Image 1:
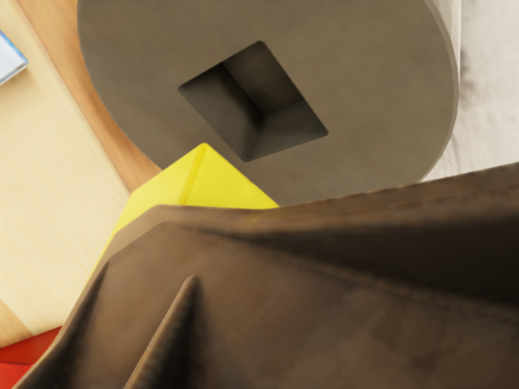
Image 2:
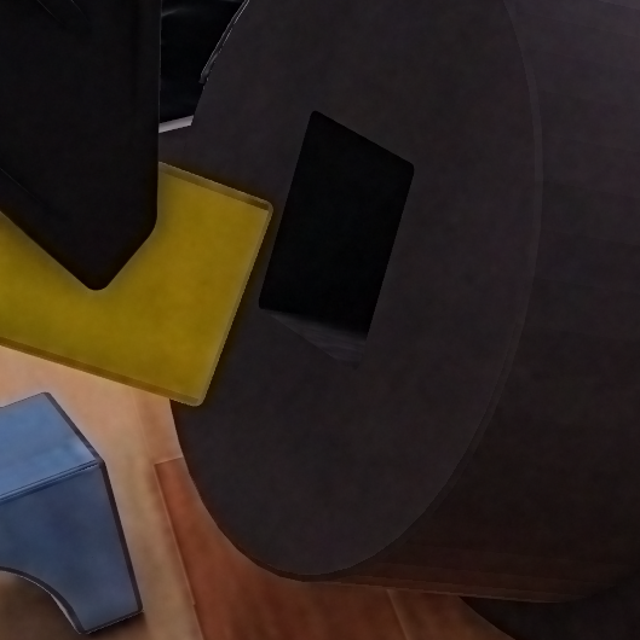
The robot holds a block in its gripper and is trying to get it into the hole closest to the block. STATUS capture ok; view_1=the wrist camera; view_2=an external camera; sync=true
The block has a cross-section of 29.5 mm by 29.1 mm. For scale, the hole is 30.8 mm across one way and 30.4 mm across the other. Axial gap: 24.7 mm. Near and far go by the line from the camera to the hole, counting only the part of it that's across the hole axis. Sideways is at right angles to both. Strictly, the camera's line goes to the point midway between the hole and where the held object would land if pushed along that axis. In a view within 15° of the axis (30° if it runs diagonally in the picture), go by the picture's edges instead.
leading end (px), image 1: [210, 202]
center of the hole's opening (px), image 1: [251, 111]
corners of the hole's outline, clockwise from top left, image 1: [175, 88], [261, 38], [330, 134], [244, 163]
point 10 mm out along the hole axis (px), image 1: [239, 136]
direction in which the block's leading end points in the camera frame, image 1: [0.16, -0.73, 0.67]
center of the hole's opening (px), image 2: [334, 238]
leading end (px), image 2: [188, 285]
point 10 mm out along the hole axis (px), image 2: [274, 228]
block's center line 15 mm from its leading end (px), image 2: [98, 254]
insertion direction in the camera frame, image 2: [0.79, 0.13, 0.60]
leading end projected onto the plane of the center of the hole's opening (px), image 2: [338, 307]
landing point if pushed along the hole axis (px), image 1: [242, 136]
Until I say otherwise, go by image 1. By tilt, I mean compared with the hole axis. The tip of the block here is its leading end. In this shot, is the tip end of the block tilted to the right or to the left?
It's tilted to the left.
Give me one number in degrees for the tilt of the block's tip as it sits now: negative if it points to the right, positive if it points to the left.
+5°
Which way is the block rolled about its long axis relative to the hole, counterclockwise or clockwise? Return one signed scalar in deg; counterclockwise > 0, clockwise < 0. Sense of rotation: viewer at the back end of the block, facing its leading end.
6
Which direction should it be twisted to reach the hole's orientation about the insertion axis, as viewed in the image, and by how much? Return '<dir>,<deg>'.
clockwise,6
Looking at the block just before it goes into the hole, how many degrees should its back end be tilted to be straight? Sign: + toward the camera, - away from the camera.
-8°
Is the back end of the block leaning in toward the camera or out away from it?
toward
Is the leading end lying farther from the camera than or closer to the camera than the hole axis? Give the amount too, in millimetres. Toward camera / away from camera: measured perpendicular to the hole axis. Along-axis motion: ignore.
10 mm farther
